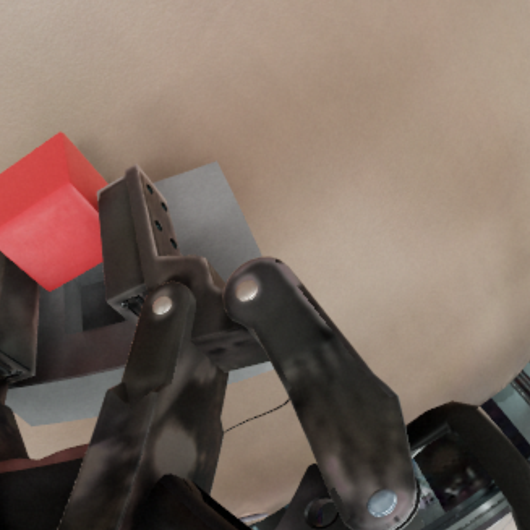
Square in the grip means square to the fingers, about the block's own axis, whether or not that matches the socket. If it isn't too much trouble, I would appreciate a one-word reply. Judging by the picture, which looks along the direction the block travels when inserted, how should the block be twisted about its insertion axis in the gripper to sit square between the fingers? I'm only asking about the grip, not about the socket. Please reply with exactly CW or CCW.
CW
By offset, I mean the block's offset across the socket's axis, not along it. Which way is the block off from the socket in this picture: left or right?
left
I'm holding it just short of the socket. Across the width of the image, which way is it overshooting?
To the left.
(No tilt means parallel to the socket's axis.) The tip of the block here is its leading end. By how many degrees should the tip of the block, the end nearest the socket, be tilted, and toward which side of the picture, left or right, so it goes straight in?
15° to the left
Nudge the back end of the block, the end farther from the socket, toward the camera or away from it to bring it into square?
Toward the camera
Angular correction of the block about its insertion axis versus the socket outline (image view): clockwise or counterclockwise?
clockwise
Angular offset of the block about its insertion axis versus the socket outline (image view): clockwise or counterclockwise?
counterclockwise
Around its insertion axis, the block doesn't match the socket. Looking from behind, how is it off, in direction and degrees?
Counter-clockwise by 5°
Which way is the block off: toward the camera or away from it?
Away from the camera, 16.5 mm.
